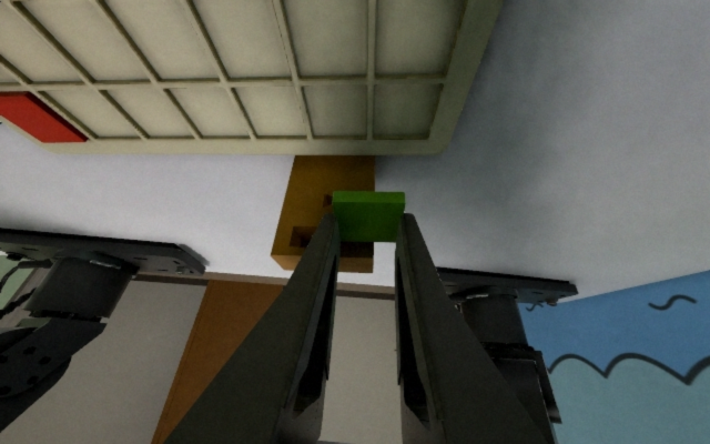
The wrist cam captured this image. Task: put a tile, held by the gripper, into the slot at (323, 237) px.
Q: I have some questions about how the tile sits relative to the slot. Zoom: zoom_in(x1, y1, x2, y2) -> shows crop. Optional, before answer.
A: zoom_in(240, 90, 520, 370)
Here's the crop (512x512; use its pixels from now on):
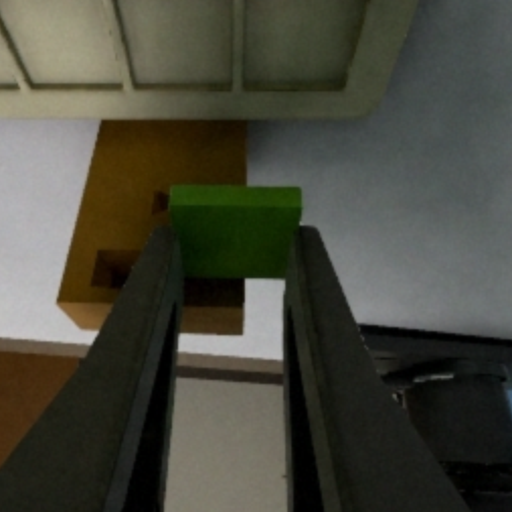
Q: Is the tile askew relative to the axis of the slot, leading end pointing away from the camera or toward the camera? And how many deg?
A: 7 degrees toward
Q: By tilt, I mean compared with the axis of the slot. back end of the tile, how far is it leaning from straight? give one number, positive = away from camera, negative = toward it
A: +7°
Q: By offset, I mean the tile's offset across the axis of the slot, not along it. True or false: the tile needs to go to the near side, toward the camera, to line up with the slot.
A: False
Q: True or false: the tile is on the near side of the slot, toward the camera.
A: True
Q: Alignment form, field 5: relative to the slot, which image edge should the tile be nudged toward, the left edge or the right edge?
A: Left edge
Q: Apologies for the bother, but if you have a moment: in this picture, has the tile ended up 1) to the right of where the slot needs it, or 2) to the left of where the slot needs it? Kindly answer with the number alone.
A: 1
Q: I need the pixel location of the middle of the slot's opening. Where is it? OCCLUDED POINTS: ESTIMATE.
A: [153, 269]
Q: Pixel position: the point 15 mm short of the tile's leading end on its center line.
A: [234, 228]
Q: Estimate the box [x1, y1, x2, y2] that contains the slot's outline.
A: [89, 249, 215, 290]
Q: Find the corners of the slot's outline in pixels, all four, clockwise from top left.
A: [97, 249], [215, 251], [213, 290], [89, 287]
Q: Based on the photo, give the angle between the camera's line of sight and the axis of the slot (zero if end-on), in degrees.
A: 28
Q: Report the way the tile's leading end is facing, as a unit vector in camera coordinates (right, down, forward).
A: [0.03, 0.60, 0.80]
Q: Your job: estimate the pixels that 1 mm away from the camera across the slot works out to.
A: 3.6
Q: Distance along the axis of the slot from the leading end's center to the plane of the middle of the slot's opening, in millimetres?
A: 4.0 mm
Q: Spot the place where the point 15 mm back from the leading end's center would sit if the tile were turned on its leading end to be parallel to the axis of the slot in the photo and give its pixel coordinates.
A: [233, 236]
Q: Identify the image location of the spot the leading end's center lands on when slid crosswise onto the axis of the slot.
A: [150, 261]
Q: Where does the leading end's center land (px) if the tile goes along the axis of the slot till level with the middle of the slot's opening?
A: [233, 276]
